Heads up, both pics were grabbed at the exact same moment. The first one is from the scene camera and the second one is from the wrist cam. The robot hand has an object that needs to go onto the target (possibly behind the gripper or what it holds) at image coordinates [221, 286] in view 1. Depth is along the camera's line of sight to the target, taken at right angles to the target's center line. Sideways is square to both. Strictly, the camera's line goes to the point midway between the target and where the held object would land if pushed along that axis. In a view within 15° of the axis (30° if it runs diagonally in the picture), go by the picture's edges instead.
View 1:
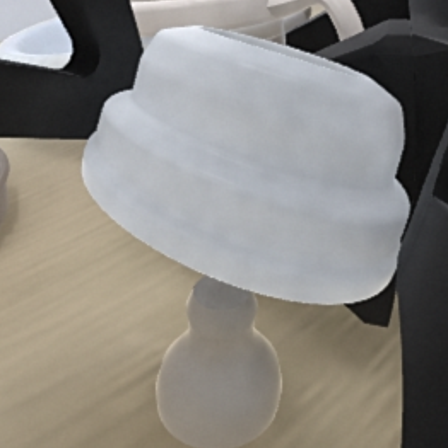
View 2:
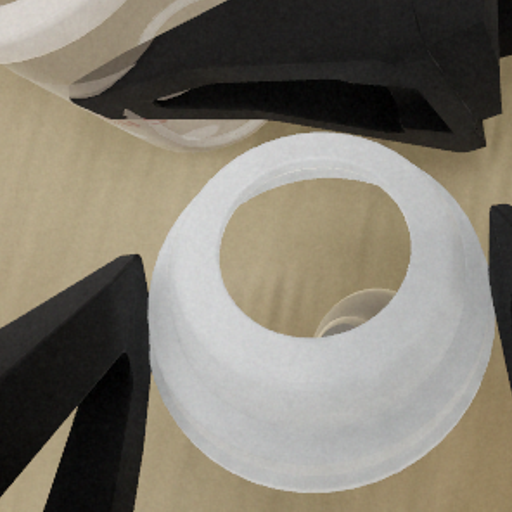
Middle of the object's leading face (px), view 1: [243, 201]
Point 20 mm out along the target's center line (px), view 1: [216, 175]
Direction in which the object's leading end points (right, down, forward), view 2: [-0.04, 0.57, 0.82]
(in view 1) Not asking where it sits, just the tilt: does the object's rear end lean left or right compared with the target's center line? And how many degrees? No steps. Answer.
Right, 20.0°
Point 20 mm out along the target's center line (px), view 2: [306, 351]
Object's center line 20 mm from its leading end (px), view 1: [279, 75]
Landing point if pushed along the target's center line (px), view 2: [345, 315]
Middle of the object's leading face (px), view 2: [324, 310]
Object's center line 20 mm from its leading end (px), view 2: [317, 254]
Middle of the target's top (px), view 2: [342, 353]
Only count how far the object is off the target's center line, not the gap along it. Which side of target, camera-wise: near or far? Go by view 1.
Far.
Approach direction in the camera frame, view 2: [0.18, 0.30, 0.94]
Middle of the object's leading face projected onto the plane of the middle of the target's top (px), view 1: [243, 268]
